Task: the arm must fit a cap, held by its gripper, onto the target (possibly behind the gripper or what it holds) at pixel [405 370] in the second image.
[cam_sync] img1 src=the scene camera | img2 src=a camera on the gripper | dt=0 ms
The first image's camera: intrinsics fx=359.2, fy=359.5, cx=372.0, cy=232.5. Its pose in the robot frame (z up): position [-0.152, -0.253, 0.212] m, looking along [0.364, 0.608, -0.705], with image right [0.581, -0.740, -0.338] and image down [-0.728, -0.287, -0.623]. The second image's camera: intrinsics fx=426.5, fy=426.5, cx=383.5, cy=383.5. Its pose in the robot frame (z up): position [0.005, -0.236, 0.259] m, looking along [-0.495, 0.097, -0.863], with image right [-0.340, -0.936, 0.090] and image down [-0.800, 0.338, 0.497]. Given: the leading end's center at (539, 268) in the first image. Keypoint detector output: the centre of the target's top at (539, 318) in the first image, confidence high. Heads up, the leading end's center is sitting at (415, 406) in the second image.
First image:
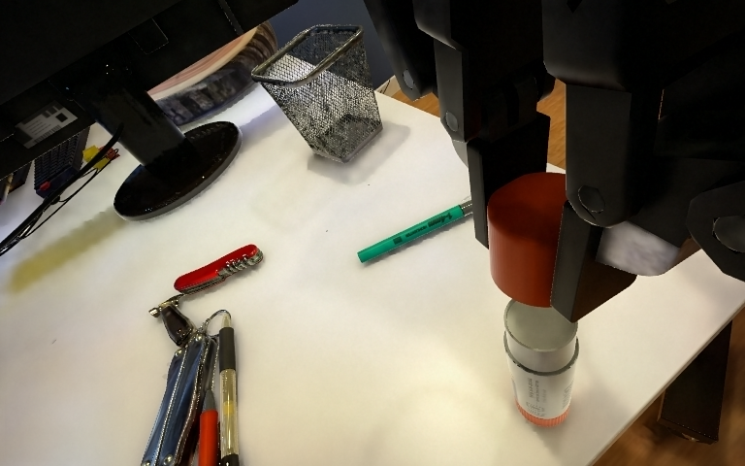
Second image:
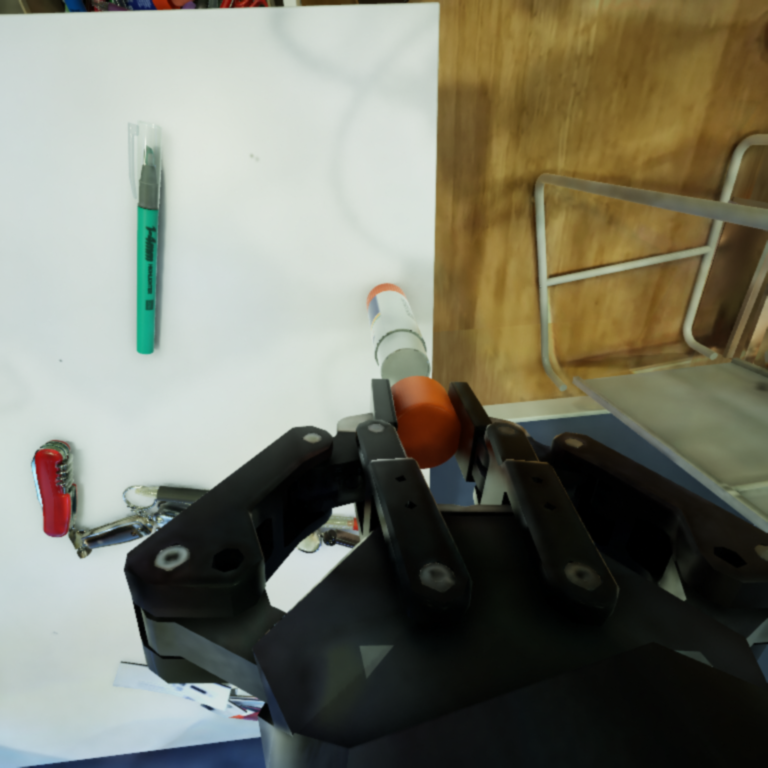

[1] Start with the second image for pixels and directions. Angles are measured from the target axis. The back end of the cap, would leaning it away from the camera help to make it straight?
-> Yes

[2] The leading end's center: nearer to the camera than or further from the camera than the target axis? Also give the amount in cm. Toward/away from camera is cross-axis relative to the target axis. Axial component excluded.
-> nearer, 0.05 cm
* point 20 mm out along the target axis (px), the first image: (538, 290)
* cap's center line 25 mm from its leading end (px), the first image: (544, 203)
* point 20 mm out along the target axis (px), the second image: (411, 392)
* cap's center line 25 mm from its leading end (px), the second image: (424, 438)
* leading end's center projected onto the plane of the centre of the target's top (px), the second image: (405, 370)
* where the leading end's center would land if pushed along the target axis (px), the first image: (540, 317)

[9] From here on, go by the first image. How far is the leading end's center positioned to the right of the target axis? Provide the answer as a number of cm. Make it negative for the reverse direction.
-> 0.02
